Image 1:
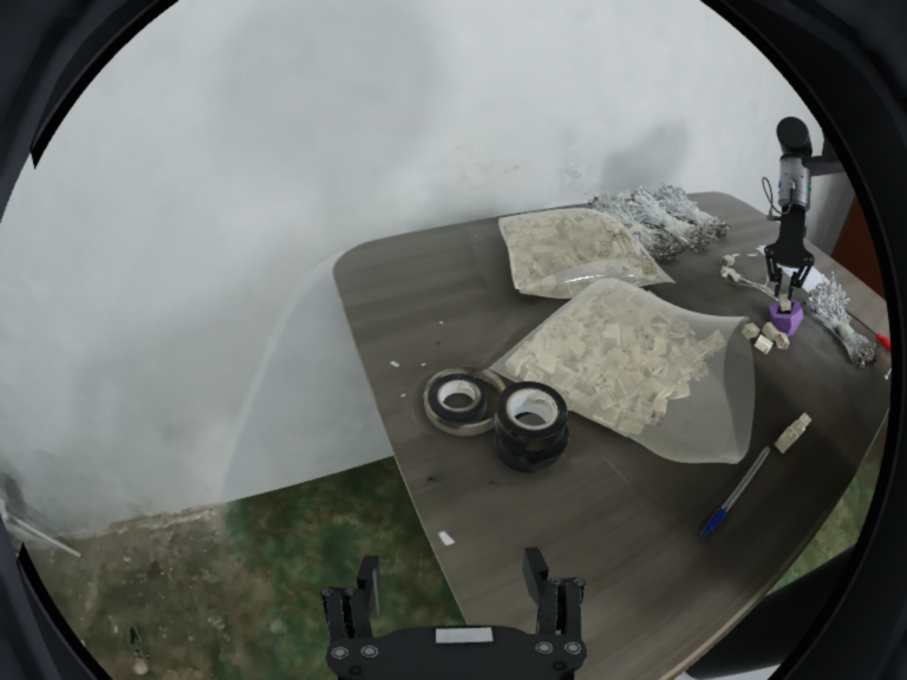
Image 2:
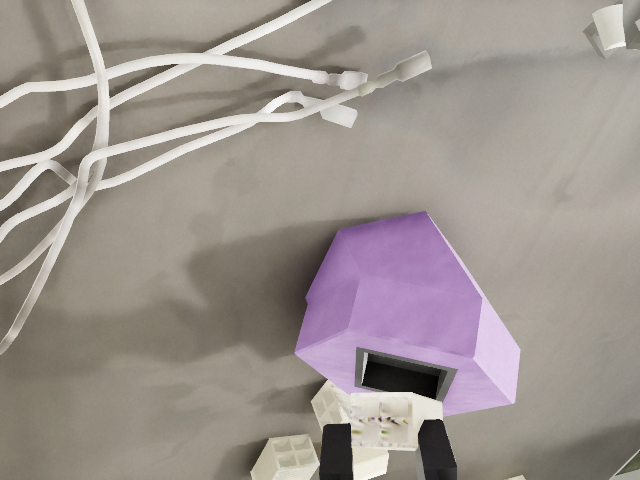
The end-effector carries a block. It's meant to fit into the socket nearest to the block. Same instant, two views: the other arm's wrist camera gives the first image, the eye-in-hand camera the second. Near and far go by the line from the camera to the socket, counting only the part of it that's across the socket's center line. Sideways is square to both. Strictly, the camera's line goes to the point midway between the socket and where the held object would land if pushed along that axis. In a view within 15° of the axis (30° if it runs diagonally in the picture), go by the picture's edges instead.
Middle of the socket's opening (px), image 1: (785, 308)
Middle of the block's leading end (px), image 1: (784, 305)
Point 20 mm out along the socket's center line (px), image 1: (783, 297)
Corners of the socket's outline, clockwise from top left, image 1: (781, 303), (792, 303), (789, 313), (777, 313)
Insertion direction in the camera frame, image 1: [0.52, 0.79, 0.33]
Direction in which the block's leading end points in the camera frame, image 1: [0.55, 0.63, 0.55]
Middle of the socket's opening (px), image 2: (401, 378)
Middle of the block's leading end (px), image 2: (398, 397)
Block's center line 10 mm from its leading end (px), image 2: (397, 435)
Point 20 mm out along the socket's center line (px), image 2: (388, 449)
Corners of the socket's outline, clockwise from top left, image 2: (364, 352), (448, 370), (434, 402), (361, 385)
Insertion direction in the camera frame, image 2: [0.24, -0.85, 0.48]
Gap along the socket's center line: 5.6 mm
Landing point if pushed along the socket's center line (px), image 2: (401, 378)
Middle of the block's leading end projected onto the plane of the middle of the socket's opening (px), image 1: (785, 308)
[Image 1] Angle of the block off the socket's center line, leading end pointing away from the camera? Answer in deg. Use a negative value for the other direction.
14
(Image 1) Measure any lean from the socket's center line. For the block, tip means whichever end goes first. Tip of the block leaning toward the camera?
No
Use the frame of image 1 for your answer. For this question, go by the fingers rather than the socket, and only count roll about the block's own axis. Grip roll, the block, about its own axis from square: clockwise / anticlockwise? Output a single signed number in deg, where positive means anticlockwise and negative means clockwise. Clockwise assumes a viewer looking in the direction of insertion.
26
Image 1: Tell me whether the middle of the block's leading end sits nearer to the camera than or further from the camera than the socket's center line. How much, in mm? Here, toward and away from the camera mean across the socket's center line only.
Further, 0.5 mm
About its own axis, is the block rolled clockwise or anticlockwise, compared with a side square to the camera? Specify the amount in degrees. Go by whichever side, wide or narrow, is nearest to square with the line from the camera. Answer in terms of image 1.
Can't tell exactly from this view: somewhere between 2° clockwise and 33° anticlockwise. A closer look or another angle would help.
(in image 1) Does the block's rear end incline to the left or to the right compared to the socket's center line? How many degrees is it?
Right, 7°
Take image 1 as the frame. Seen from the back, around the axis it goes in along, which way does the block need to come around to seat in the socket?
Clockwise
